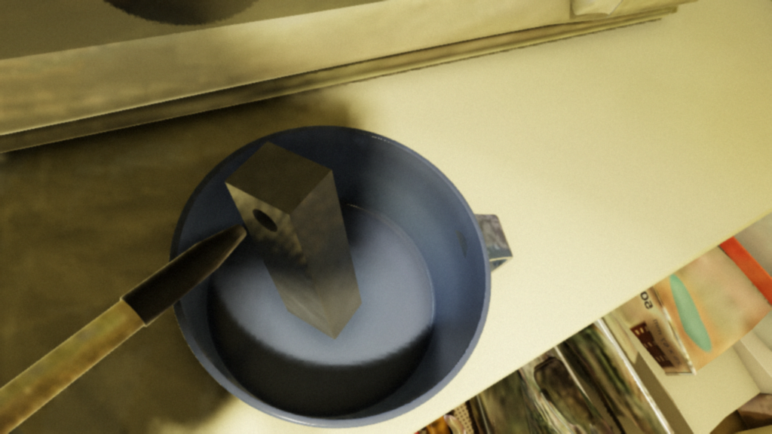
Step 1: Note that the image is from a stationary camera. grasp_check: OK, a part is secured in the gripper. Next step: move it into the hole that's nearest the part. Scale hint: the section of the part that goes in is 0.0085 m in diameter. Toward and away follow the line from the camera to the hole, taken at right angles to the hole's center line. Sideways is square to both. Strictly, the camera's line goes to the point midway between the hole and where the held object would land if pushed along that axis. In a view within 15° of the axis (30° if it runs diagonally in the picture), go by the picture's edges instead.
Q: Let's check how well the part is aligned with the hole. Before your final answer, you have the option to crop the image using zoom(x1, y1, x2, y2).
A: zoom(110, 140, 310, 340)
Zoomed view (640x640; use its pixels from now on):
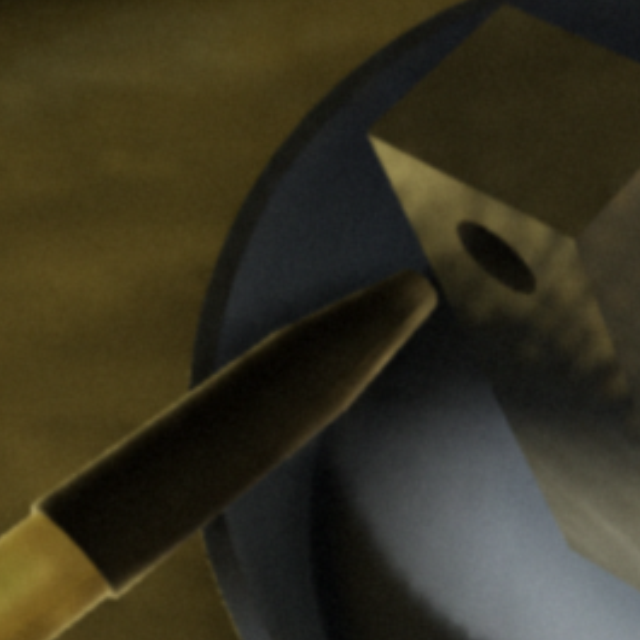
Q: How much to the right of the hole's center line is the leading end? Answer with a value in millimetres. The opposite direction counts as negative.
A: -2.9
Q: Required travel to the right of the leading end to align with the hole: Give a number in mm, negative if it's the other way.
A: 2.9
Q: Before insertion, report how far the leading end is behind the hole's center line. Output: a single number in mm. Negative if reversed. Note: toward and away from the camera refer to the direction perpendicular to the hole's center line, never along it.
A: -2.3
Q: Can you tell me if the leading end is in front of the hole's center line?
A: yes
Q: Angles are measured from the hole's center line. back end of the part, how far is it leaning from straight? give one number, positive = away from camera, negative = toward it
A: -5°
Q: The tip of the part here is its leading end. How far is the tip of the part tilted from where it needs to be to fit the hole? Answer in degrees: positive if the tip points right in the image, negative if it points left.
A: +7°
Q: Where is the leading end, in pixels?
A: [422, 286]
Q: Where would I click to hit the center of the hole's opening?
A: [496, 257]
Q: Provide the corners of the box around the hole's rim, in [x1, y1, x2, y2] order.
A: [456, 220, 536, 294]
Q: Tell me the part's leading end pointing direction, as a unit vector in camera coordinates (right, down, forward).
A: [0.59, -0.56, 0.58]
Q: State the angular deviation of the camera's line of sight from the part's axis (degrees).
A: 68°
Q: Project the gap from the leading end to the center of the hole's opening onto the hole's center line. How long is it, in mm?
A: 7.2 mm
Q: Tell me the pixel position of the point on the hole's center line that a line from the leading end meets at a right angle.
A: [441, 314]
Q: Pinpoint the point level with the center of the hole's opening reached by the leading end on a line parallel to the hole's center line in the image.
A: [478, 229]
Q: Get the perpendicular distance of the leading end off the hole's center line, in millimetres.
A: 3.7 mm
